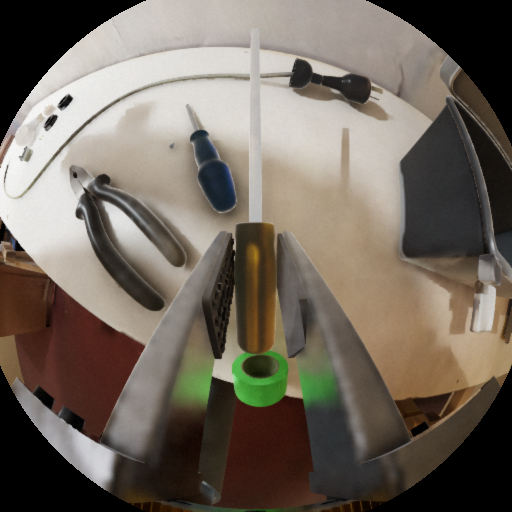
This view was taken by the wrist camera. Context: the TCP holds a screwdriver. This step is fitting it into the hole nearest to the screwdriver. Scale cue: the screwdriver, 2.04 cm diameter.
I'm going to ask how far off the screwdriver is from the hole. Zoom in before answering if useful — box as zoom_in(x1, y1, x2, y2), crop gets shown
zoom_in(160, 200, 400, 440)
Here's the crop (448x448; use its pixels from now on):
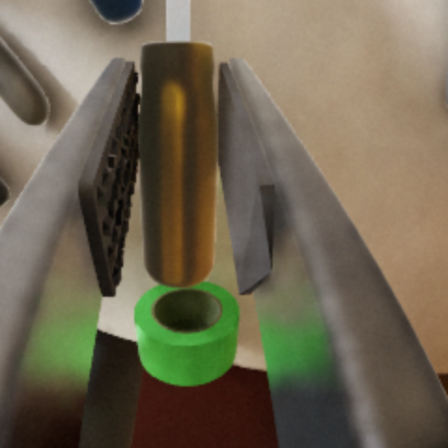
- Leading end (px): (178, 274)
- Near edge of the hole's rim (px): (187, 331)
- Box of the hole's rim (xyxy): [153, 289, 219, 331]
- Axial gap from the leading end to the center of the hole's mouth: 16.8 mm
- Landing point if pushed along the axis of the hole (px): (180, 315)

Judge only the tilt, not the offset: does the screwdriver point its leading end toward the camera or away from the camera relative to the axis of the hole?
Toward

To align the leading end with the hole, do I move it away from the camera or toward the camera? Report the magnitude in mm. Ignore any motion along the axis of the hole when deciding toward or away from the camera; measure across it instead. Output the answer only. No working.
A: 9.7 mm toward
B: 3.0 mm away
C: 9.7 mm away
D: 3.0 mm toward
B

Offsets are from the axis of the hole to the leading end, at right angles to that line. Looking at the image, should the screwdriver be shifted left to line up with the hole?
No

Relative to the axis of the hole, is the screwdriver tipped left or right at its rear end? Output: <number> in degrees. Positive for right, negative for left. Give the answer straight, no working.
+1
